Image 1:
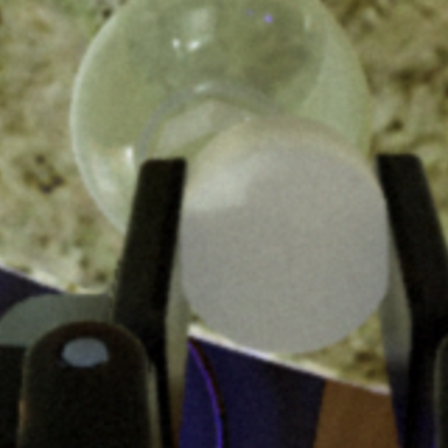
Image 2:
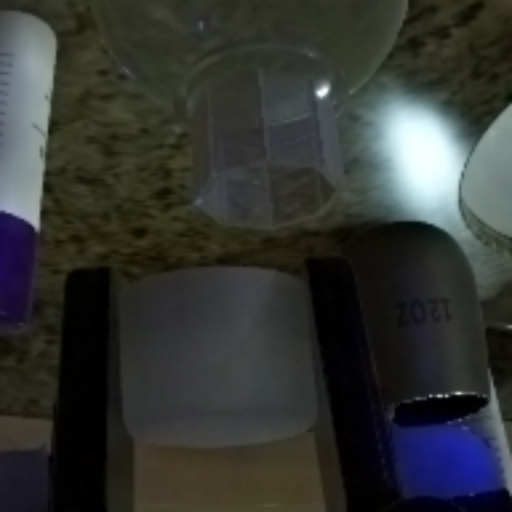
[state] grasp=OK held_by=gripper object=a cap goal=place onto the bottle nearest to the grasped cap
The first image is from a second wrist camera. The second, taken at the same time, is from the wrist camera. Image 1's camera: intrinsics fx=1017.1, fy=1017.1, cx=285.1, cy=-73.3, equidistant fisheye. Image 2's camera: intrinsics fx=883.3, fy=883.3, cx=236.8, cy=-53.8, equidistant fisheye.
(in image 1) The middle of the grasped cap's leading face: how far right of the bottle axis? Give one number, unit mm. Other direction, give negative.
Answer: 9.3

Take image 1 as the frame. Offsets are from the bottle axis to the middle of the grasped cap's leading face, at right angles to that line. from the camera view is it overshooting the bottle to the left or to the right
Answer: to the right

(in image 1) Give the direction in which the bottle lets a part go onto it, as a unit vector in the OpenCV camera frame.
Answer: [-0.04, -0.05, 1.00]

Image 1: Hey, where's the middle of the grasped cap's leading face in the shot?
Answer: (280, 212)

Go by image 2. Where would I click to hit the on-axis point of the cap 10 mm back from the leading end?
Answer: (217, 367)

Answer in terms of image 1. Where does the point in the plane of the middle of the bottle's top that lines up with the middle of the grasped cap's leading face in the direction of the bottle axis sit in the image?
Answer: (276, 180)

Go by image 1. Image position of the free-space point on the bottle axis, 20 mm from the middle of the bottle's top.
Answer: (212, 239)

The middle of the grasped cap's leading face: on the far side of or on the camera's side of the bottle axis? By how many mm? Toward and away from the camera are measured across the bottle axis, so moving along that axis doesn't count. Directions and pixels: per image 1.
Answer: 2.2 mm to the camera's side

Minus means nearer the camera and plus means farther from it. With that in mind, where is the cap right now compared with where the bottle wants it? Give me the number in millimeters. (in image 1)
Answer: -2.2 mm

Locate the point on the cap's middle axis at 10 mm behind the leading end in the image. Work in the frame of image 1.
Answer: (283, 235)

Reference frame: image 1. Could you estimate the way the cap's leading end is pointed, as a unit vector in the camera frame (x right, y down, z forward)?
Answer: [-0.05, -0.02, 1.00]

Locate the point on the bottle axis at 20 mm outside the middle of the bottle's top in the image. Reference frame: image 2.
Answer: (282, 321)

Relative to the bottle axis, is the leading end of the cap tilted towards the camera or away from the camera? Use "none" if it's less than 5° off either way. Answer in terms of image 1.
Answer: none

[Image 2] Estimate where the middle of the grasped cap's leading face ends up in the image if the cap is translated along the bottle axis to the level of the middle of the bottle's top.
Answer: (208, 207)

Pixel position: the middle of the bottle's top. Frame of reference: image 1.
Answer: (215, 194)

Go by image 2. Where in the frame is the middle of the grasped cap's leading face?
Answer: (213, 301)

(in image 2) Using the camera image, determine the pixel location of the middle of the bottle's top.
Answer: (270, 197)
